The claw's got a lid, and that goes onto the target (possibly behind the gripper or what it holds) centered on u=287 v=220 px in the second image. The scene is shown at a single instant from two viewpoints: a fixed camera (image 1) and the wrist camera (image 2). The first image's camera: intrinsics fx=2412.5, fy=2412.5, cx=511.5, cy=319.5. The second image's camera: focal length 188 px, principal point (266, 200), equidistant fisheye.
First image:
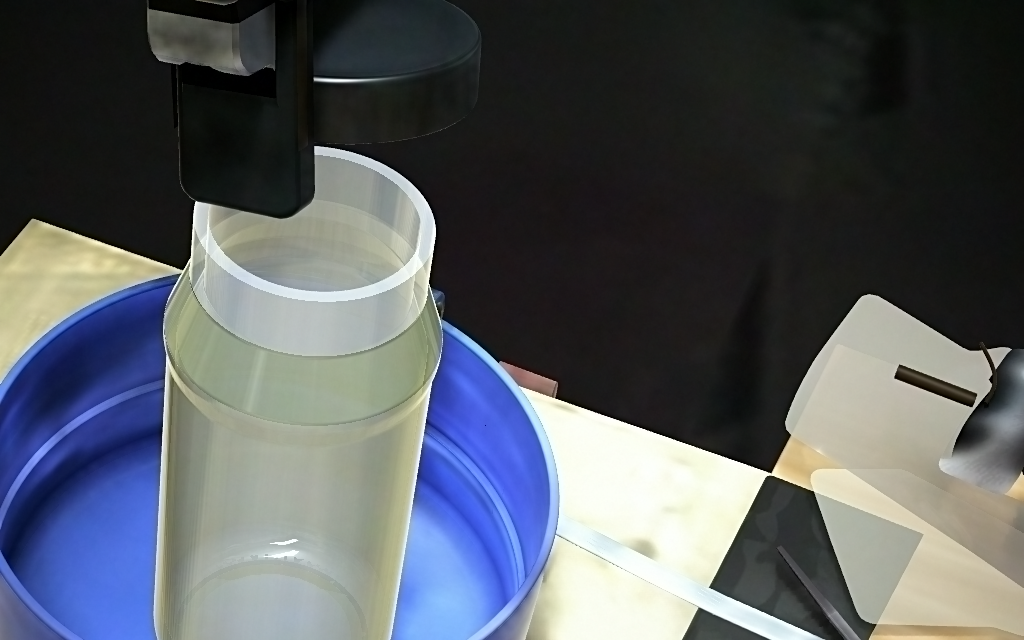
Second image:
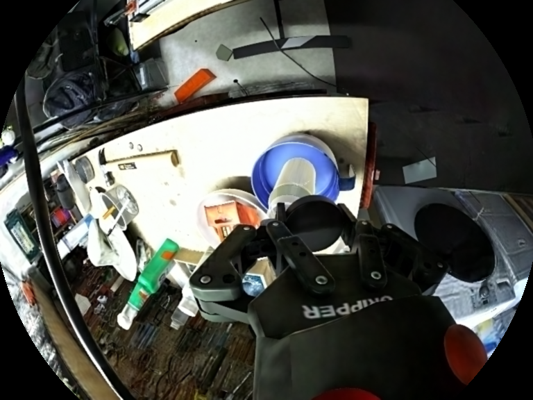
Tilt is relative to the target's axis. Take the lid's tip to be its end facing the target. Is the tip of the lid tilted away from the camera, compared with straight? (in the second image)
Yes
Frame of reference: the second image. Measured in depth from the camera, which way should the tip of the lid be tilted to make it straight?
Toward the camera
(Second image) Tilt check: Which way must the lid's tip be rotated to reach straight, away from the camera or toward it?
The tip must be rotated 10° toward the camera.
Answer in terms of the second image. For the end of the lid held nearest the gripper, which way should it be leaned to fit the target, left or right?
left
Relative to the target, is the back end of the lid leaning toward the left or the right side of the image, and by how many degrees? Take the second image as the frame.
Toward the right side, 11 degrees
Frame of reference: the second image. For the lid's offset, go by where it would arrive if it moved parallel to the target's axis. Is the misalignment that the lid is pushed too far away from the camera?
No
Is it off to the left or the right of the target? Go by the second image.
right
